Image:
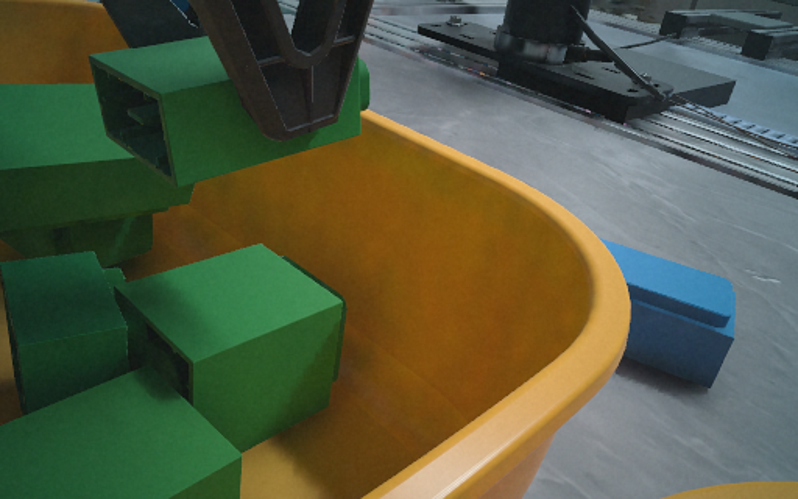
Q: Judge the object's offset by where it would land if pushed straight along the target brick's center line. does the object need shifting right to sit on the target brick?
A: yes
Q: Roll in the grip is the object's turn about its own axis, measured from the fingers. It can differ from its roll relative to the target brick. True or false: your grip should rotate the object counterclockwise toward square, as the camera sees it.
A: True
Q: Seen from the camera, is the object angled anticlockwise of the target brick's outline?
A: No
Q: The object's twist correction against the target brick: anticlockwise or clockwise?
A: The twist correction is anticlockwise.
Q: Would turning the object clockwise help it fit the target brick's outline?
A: No.
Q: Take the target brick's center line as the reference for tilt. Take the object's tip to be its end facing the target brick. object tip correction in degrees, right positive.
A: -9
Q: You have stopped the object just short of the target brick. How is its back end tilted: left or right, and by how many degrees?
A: Left, 9°
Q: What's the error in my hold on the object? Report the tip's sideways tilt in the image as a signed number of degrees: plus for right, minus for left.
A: 9°
